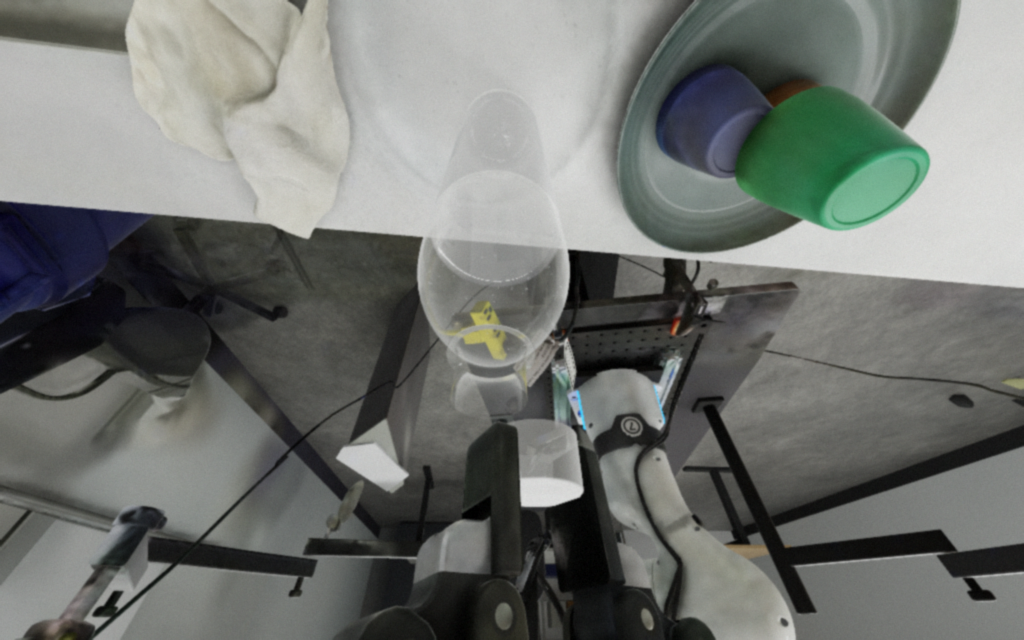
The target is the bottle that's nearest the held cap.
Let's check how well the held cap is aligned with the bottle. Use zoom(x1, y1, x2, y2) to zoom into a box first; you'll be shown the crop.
zoom(360, 270, 640, 550)
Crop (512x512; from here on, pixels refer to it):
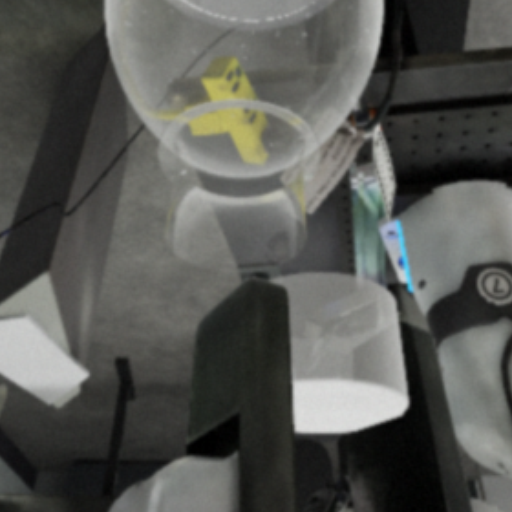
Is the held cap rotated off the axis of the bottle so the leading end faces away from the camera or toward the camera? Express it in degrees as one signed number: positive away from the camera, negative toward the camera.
0.5
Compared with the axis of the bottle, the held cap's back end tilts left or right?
Left
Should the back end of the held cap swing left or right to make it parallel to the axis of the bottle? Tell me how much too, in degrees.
Right, 1.6 deg
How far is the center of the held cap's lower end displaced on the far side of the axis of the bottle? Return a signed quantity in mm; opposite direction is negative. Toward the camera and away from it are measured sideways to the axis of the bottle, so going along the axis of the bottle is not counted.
14.6
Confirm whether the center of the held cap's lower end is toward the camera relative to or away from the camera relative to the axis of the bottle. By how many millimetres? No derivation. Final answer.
Away, 14.6 mm
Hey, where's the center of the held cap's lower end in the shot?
x=318, y=308
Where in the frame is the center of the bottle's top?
x=239, y=162
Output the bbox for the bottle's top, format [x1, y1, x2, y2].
[157, 108, 319, 206]
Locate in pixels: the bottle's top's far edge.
x=243, y=207
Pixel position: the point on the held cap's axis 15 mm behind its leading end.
x=321, y=392
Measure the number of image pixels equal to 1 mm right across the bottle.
4.9
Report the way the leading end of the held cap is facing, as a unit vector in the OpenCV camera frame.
[0.02, -0.72, 0.70]
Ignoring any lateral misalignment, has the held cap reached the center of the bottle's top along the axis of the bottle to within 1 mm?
No
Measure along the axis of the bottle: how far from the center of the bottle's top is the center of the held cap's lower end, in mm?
24.4 mm
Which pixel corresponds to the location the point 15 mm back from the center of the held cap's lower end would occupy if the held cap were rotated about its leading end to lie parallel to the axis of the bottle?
x=323, y=393
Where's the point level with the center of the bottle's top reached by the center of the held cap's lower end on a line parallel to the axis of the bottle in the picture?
x=311, y=200
